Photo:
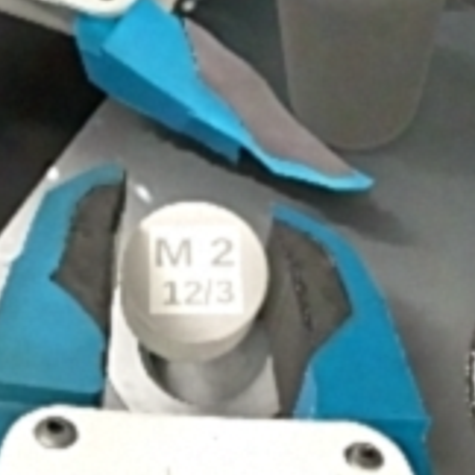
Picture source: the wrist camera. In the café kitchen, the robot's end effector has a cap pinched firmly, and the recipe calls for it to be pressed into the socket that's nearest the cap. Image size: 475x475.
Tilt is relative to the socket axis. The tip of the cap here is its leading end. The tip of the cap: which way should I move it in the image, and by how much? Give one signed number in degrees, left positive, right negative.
-14°
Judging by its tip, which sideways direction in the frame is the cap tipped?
Left
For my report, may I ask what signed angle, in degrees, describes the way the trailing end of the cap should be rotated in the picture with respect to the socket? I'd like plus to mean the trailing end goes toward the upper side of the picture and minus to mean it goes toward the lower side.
-5°
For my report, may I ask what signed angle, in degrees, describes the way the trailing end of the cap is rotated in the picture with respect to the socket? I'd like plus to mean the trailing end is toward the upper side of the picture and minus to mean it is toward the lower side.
+5°
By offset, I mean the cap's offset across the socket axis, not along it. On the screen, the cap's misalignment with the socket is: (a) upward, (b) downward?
(a) upward
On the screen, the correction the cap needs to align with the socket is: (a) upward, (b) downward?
(b) downward
